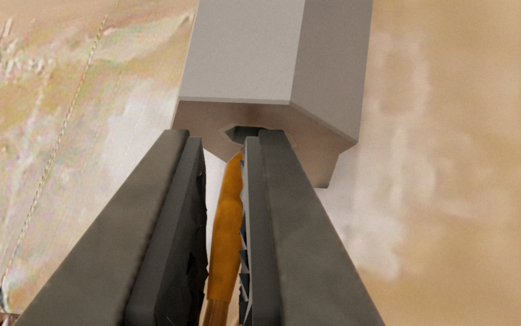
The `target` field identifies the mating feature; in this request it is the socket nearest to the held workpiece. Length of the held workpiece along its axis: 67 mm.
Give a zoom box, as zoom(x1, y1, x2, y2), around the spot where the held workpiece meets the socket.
zoom(100, 70, 340, 310)
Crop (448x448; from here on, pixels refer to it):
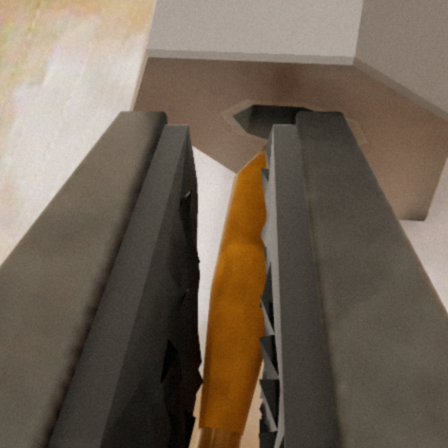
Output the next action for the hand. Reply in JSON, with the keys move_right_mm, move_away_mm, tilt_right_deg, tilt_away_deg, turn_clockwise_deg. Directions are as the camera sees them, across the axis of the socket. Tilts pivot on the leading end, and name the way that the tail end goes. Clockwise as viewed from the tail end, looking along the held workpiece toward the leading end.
{"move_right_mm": 2.1, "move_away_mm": -3.6, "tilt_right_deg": 0, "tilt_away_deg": 10, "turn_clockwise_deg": 0}
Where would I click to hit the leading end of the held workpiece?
(271, 139)
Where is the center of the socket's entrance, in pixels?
(294, 128)
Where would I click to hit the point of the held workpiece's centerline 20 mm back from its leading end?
(239, 324)
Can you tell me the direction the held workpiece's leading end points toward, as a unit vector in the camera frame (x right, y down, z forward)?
[0.14, -0.89, 0.44]
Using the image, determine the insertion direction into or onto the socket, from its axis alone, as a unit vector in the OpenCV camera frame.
[0.16, -0.95, 0.28]
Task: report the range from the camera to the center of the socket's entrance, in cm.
8.8 cm
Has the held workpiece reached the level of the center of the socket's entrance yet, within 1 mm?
yes
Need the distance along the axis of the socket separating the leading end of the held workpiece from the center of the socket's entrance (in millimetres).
0
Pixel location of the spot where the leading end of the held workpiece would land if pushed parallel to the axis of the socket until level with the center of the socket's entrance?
(272, 135)
